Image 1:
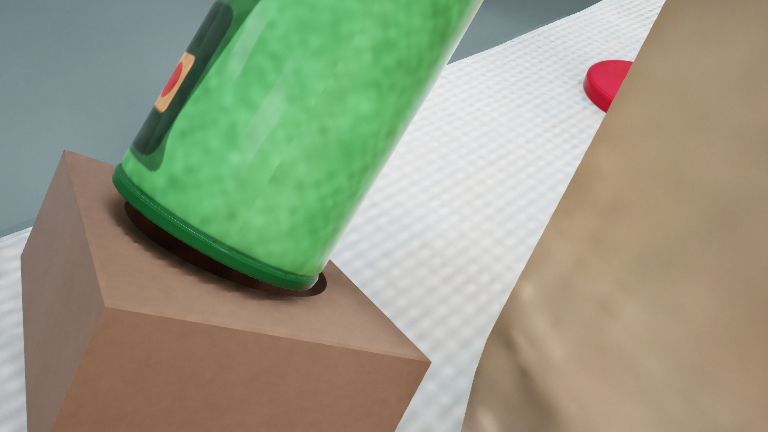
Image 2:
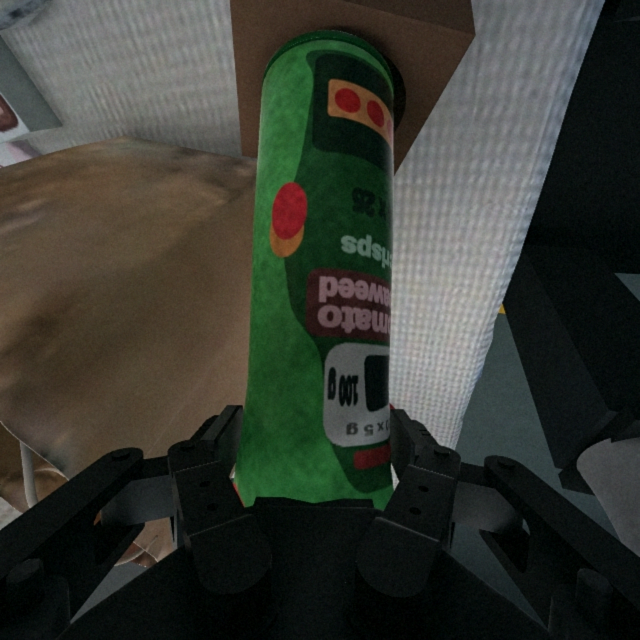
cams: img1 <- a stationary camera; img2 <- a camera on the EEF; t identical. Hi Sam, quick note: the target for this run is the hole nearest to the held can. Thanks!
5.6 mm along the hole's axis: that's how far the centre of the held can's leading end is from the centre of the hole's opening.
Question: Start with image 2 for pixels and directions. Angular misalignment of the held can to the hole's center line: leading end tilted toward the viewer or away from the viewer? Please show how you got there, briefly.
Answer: If it were straight, the held can would be seen about 38° from end-on
It's seen about 46° from end-on
Its rear end leans 46 - 38 = 8° away from the viewer, so its leading end points toward the viewer
Answer: Toward
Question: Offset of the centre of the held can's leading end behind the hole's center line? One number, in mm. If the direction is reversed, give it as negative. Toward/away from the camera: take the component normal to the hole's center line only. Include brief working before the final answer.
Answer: Image 2: leading end at (327, 96), hole at (342, 110)
Image 1: leading end at (217, 230), hole at (231, 241)
Let g be the gap along the axis, d the offset away from image 2's camera, and s the offset to the right in image 2
s ≈ -8.3 mm
In image 2 it looks -6.2 mm out along the axis: 0.64 g + 0.76 d + 0.02 s = -6.2
In image 1 it looks 1.3 mm out along the axis: 0.96 g + 0.17 d + 0.23 s = 1.3
Solving: g = 5.6 mm, d = -12.6 mm
Answer: -12.6
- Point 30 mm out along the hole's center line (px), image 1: (269, 159)
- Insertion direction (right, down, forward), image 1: [-0.45, 0.88, 0.14]
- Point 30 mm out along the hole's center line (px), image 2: (341, 153)
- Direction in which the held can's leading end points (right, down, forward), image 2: [0.04, -0.99, 0.14]
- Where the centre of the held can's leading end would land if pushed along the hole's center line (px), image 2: (328, 88)
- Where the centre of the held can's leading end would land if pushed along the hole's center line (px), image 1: (210, 247)
